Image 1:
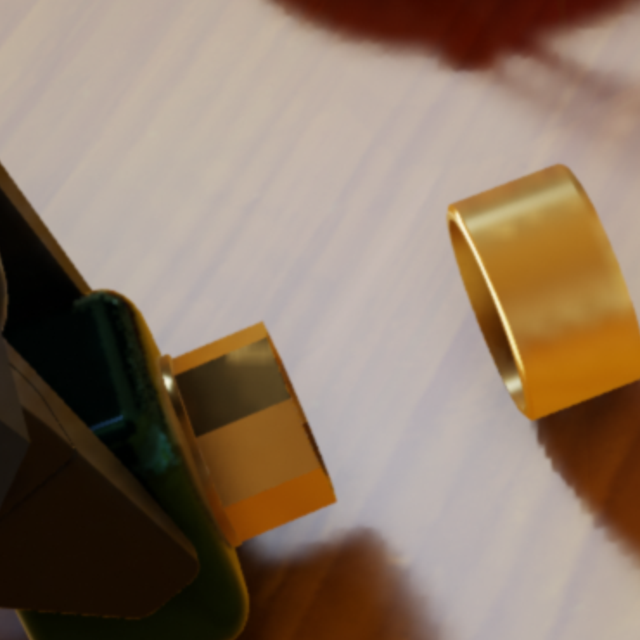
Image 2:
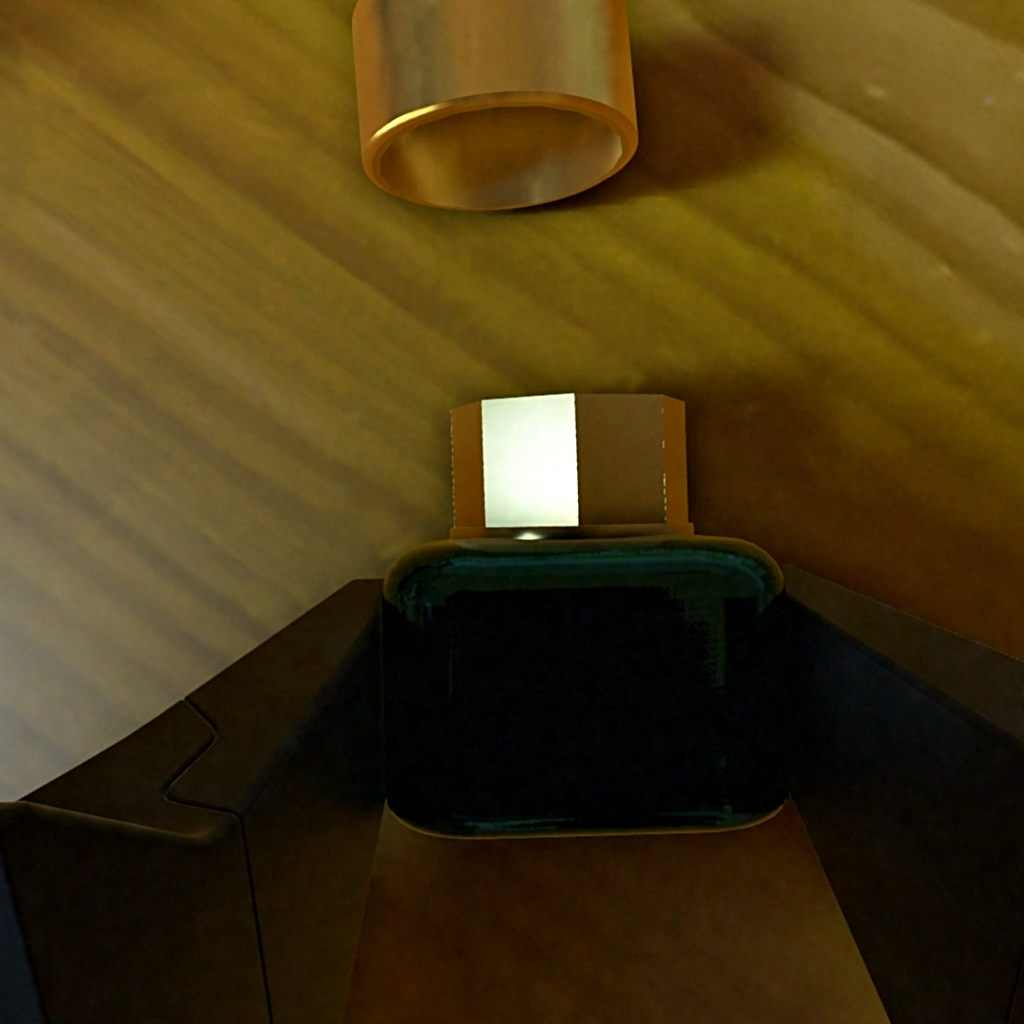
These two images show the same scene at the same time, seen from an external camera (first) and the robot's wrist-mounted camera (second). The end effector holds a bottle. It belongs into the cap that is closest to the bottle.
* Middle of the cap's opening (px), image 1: (486, 314)
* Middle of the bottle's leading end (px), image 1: (302, 410)
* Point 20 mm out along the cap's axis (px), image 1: (344, 368)
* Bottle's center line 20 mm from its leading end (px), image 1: (157, 466)
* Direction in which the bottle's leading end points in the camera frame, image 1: [0.93, -0.36, 0.05]
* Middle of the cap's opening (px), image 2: (500, 162)
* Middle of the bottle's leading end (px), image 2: (567, 402)
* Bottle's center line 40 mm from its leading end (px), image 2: (575, 768)
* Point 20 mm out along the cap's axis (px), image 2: (515, 340)
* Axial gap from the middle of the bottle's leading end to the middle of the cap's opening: 27.3 mm
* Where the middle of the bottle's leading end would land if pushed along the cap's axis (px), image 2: (546, 159)
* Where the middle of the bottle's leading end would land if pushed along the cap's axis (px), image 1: (498, 335)
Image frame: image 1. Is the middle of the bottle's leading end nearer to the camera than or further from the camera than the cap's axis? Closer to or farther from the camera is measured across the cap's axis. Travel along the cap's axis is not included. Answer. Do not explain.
Nearer
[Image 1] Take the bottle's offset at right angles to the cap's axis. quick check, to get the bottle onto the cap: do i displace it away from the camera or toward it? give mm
away from the camera, 4.1 mm
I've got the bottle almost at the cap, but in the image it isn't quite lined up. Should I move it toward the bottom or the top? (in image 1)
top
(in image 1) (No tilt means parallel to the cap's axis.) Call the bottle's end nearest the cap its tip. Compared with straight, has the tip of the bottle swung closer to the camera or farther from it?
closer
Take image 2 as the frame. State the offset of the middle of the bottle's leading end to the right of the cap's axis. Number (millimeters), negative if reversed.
5.1
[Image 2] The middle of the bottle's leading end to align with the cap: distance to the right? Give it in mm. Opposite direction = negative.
-5.1
